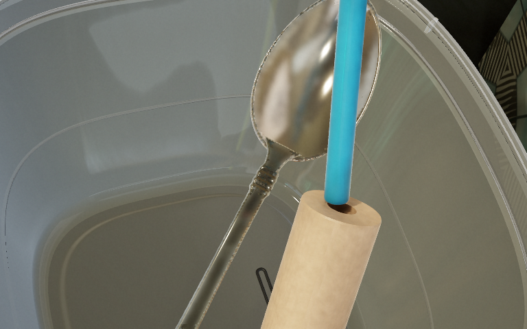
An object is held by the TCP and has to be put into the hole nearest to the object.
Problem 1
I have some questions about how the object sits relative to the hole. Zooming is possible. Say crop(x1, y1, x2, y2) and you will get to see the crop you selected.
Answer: crop(270, 120, 390, 240)
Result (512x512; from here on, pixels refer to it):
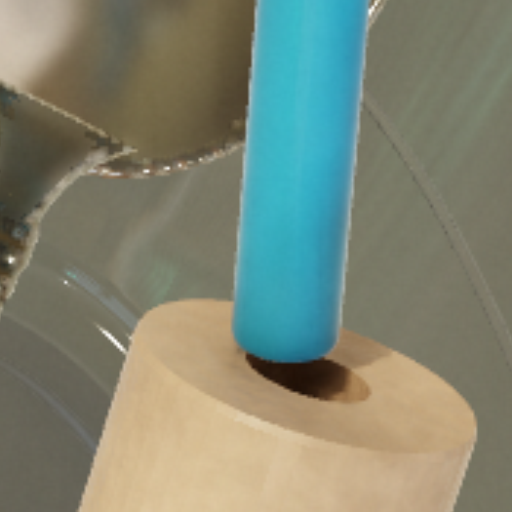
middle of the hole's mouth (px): [308, 374]
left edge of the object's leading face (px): [230, 339]
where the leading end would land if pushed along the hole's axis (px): [280, 358]
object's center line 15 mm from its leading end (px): [301, 137]
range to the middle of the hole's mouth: 27.7 cm

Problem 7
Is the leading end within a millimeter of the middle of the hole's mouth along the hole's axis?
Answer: yes
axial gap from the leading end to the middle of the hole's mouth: 0.9 mm

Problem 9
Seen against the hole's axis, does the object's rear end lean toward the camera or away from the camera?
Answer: toward

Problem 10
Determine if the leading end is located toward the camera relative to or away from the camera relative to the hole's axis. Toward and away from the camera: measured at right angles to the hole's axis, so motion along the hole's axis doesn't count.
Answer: away

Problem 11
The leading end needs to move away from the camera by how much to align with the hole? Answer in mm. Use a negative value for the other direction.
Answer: -1.3
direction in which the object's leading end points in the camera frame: [-0.05, 0.92, 0.39]
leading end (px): [283, 346]

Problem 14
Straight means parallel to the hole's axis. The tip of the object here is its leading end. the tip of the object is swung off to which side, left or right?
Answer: right

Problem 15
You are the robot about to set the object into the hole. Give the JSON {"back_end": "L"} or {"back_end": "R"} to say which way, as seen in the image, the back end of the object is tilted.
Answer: {"back_end": "L"}
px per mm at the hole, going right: 15.2
